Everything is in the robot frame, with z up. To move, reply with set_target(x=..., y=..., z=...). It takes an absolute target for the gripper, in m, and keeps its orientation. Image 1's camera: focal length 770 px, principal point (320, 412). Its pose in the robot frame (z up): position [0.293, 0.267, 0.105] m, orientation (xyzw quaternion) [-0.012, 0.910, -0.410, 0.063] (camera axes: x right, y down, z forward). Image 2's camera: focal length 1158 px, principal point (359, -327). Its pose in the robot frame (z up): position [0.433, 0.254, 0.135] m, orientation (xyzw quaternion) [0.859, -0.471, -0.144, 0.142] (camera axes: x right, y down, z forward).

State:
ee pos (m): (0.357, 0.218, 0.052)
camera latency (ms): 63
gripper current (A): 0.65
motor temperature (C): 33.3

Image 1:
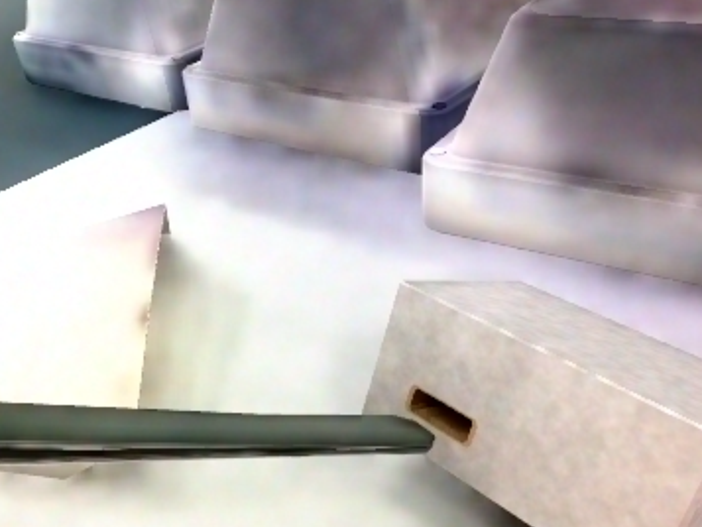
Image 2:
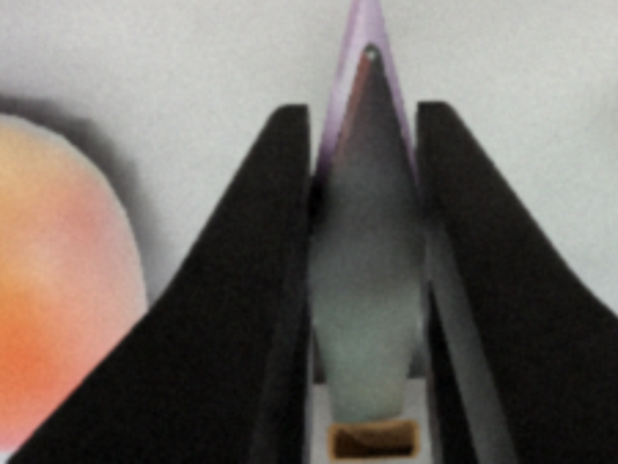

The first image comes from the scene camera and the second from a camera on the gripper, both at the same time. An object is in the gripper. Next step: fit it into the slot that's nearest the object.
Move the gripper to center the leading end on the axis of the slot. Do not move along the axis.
set_target(x=0.356, y=0.217, z=0.054)
